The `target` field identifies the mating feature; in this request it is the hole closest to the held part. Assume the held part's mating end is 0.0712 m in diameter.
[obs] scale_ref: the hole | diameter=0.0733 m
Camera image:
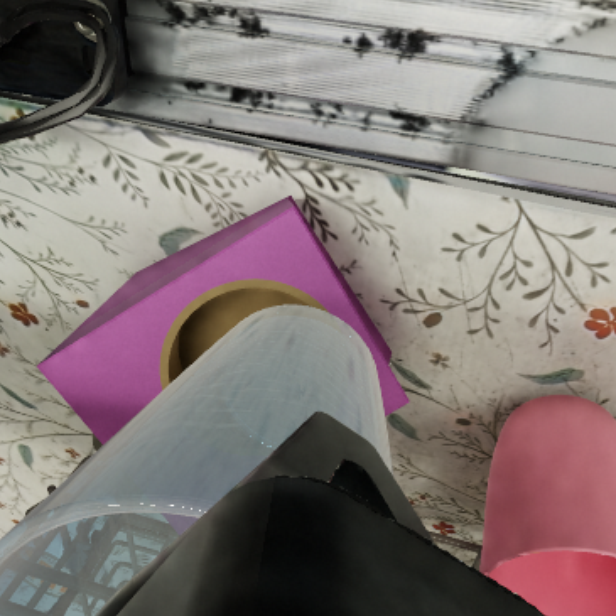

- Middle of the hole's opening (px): [256, 372]
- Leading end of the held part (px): [295, 382]
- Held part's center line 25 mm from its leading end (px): [285, 410]
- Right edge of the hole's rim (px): [341, 363]
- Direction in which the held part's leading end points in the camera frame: [0.10, -0.34, 0.93]
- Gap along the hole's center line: 14.9 mm
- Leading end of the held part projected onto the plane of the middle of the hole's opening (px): [293, 369]
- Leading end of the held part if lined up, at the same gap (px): [256, 385]
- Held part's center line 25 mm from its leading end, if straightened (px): [300, 408]

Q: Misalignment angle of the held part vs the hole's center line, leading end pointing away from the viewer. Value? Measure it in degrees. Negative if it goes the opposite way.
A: -1

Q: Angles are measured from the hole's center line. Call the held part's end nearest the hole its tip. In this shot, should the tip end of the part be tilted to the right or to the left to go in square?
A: It should be tilted to the left.

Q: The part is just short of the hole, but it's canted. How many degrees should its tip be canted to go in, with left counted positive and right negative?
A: +13°
